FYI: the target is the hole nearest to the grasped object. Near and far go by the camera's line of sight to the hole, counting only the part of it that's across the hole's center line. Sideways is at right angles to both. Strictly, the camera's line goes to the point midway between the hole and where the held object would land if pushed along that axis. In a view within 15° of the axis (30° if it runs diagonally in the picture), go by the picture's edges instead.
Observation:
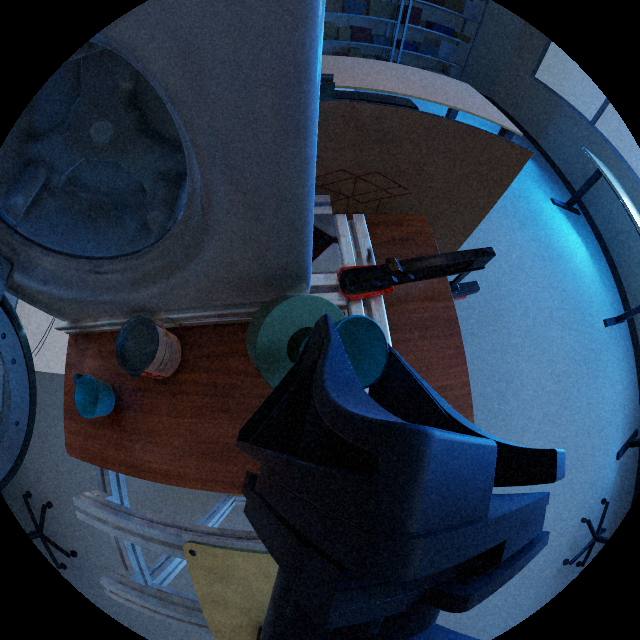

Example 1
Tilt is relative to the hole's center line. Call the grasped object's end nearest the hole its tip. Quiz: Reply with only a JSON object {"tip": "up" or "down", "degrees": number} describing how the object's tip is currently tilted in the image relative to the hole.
{"tip": "down", "degrees": 12}

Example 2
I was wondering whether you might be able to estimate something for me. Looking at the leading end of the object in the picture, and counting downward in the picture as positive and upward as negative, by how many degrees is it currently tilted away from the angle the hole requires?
+12°

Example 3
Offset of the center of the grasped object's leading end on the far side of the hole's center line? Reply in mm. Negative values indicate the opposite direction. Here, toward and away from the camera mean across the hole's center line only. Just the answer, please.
1

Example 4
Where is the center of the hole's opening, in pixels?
(307, 348)

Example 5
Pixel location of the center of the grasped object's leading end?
(315, 352)

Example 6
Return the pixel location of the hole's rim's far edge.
(324, 357)

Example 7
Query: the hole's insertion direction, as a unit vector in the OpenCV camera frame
[-0.42, -0.10, 0.90]

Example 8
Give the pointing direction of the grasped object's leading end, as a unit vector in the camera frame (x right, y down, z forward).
[-0.45, 0.11, 0.88]

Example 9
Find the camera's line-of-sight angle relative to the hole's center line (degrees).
25 degrees

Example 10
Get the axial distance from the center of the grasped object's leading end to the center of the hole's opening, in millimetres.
14 mm

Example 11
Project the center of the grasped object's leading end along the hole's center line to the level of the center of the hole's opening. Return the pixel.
(308, 348)

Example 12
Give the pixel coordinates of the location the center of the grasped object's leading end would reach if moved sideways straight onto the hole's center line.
(314, 352)

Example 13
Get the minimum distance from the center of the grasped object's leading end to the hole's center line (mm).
1 mm
